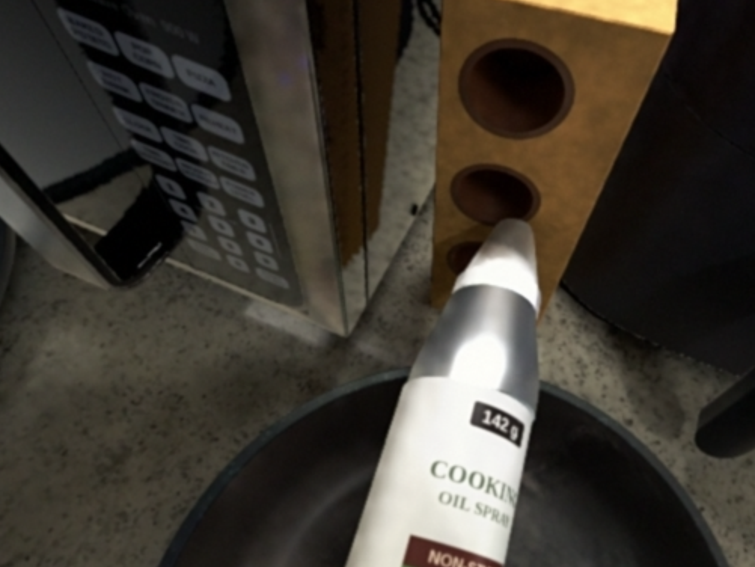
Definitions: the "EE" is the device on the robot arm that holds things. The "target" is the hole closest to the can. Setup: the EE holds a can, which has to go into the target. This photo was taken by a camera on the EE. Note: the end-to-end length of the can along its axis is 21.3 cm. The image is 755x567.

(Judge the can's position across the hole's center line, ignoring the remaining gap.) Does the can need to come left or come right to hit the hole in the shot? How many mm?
Left, 13 mm
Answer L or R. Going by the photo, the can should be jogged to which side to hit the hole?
L
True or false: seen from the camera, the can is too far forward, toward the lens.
False
